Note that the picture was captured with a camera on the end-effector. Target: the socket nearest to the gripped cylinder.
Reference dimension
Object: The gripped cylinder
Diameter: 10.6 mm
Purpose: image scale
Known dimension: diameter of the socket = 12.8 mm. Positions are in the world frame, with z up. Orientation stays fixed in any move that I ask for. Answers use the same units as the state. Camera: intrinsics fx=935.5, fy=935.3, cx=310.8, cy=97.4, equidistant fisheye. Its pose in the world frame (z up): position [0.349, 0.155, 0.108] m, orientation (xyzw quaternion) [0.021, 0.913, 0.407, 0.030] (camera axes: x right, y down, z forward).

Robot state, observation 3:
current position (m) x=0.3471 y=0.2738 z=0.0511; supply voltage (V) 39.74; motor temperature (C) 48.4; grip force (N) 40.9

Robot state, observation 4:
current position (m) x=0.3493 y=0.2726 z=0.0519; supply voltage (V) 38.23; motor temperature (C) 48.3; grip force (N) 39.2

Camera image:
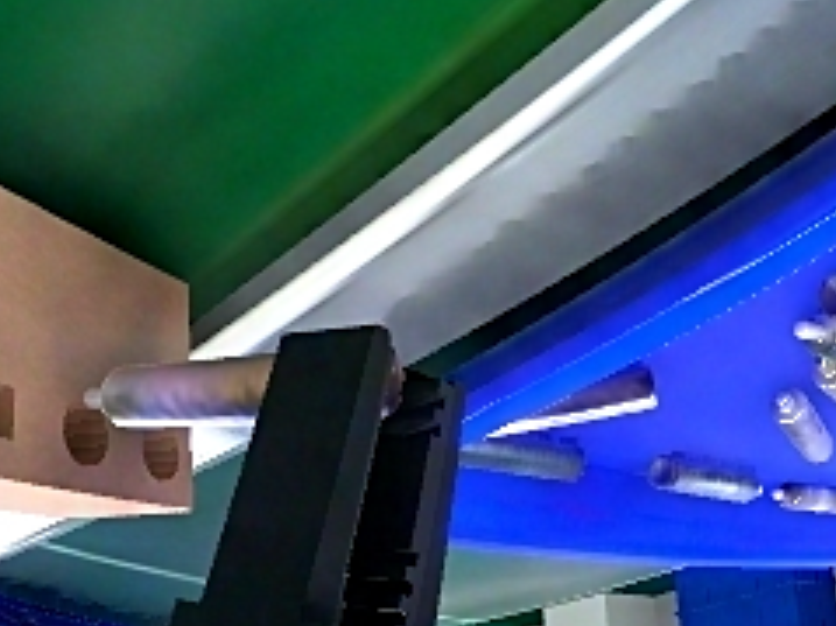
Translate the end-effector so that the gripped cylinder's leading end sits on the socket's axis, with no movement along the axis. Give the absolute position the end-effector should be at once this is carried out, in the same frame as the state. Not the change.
x=0.3489 y=0.2736 z=0.0583
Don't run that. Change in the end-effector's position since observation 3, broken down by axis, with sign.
x=0.0022 y=-0.0012 z=0.0008
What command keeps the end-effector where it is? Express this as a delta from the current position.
x=0.0000 y=0.0000 z=0.0000
